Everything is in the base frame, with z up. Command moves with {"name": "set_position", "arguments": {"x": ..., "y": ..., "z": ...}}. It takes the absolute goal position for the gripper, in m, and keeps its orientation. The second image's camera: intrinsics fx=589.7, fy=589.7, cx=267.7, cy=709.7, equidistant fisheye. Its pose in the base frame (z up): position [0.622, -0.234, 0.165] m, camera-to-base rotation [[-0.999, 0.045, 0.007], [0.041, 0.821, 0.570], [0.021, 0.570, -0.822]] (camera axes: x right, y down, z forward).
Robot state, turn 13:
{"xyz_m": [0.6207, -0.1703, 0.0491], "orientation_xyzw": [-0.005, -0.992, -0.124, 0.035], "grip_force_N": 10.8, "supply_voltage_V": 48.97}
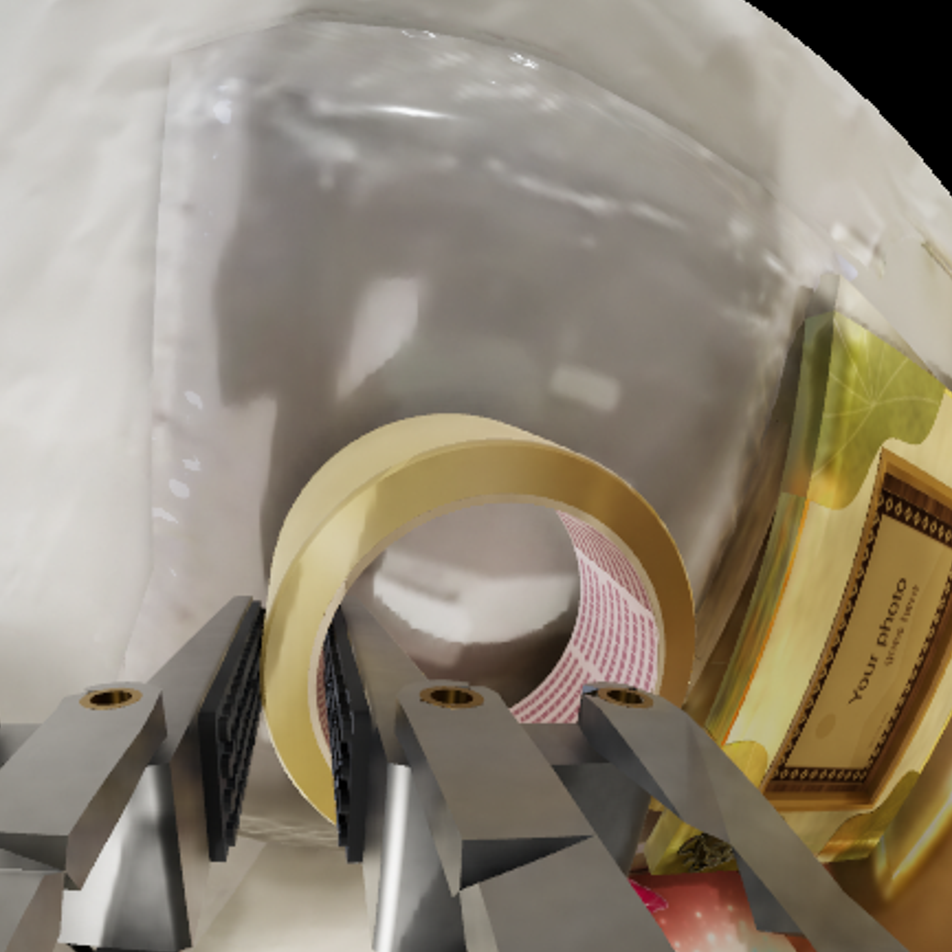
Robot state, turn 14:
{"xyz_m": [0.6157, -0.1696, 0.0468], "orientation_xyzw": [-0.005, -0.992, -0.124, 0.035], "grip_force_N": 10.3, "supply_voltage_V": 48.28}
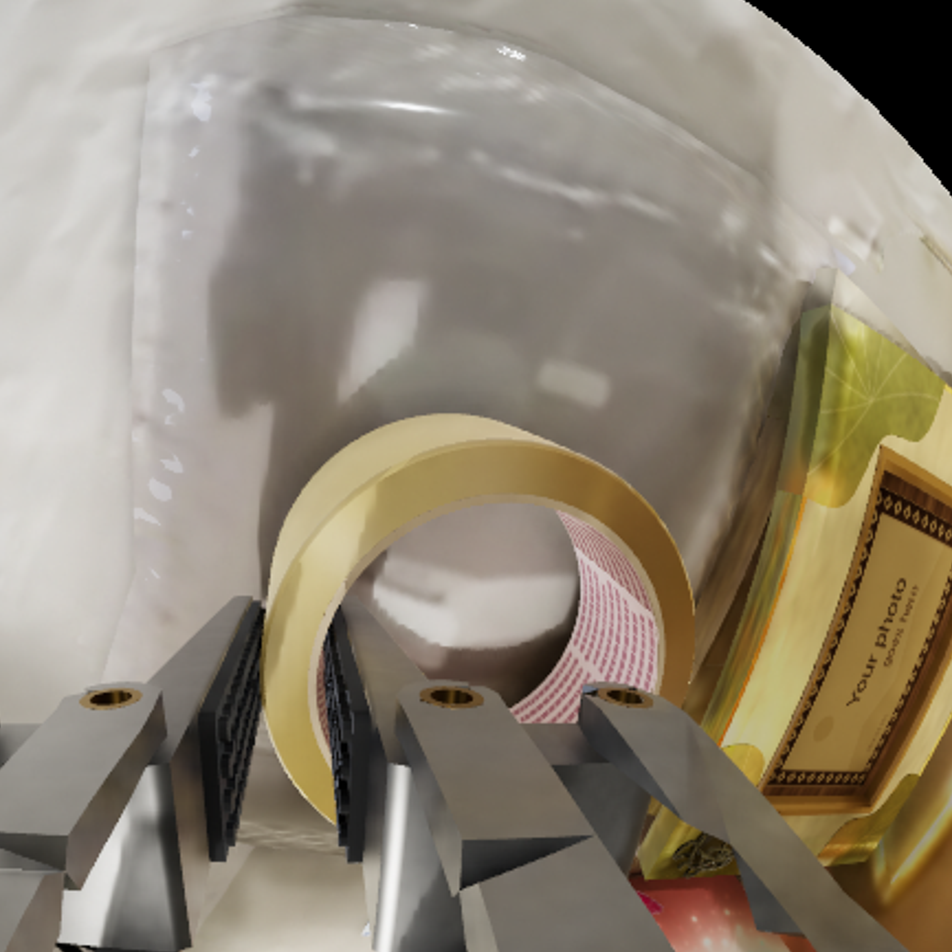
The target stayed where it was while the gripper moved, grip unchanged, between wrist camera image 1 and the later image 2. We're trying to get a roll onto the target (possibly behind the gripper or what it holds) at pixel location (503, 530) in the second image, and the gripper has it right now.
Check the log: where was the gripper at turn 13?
[0.6207, -0.1703, 0.0491]
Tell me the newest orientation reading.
[-0.005, -0.992, -0.124, 0.035]
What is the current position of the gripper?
[0.6157, -0.1696, 0.0468]
